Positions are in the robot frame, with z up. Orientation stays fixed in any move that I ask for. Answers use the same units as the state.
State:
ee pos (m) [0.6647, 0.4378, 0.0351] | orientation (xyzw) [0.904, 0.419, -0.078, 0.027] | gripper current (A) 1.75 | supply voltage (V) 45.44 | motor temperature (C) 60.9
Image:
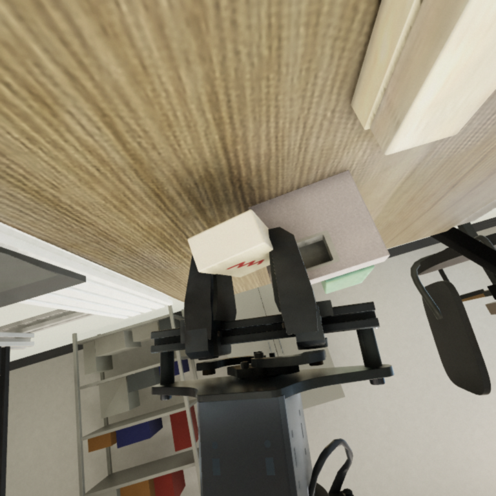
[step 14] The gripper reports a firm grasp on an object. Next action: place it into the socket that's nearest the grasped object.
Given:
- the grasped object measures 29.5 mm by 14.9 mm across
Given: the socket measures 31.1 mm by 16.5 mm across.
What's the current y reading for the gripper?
0.4378 m
